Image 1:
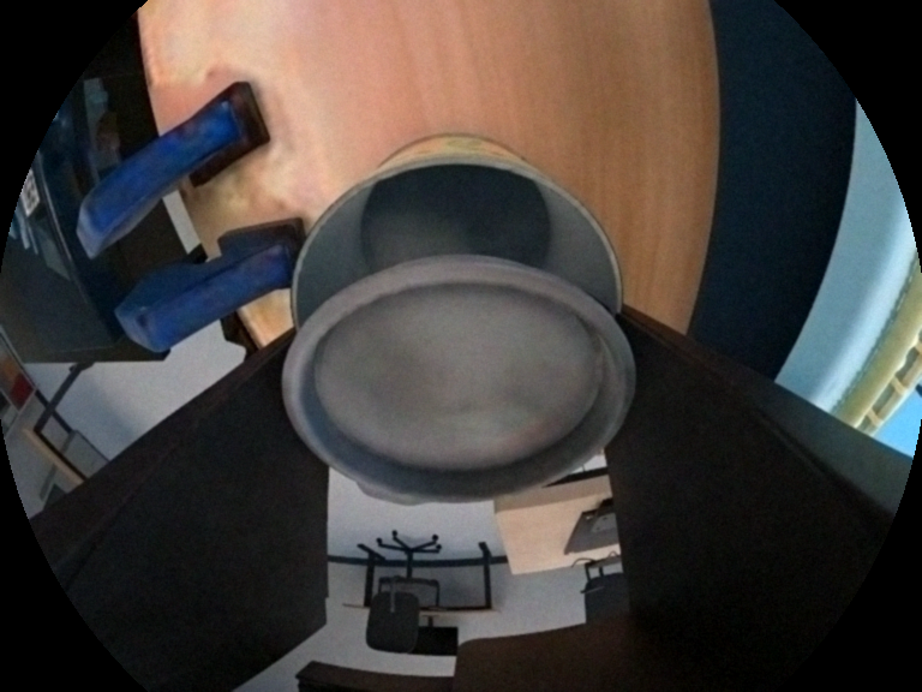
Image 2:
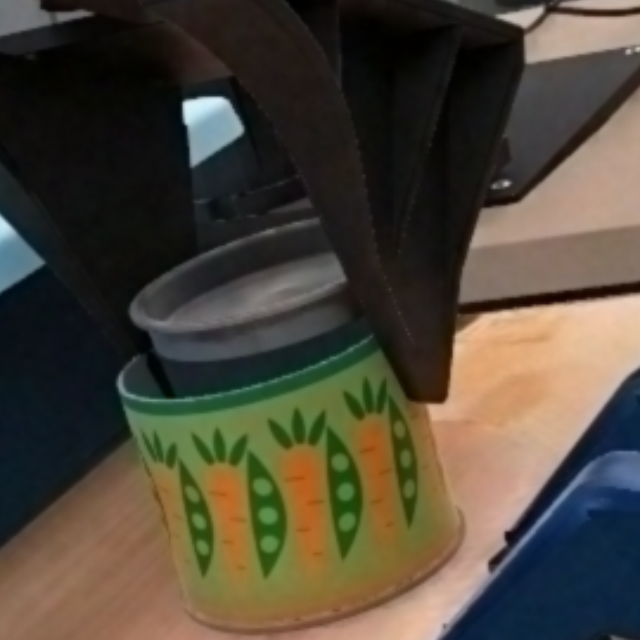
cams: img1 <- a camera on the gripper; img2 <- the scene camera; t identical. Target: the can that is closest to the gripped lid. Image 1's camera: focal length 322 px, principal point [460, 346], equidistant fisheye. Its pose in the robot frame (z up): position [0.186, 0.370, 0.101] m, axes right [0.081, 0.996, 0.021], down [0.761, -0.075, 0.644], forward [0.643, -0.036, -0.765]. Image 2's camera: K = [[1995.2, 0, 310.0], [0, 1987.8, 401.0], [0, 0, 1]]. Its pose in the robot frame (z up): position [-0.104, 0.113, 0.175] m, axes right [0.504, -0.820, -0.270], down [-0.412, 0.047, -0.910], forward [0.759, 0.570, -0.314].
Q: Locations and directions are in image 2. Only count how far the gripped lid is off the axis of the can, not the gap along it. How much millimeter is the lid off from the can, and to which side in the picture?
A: 7.8 mm to the right
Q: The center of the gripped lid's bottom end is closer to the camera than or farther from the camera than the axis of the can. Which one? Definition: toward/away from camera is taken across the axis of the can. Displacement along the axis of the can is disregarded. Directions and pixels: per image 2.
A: farther
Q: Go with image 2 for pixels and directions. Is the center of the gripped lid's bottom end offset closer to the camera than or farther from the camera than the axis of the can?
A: farther
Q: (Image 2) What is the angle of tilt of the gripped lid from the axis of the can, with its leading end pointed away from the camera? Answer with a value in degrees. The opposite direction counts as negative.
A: 0
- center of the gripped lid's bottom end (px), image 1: [459, 394]
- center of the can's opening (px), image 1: [457, 337]
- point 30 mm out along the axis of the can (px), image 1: [461, 494]
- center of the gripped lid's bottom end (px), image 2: [284, 306]
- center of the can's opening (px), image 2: [256, 341]
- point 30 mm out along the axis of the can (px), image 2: [217, 210]
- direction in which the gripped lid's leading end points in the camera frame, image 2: [0.29, 0.90, 0.32]
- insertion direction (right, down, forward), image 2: [0.27, 0.91, 0.31]
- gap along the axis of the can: 0.0032 m
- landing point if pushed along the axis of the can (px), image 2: [288, 320]
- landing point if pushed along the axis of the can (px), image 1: [459, 382]
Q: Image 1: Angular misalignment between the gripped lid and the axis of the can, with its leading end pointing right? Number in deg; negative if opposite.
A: -1
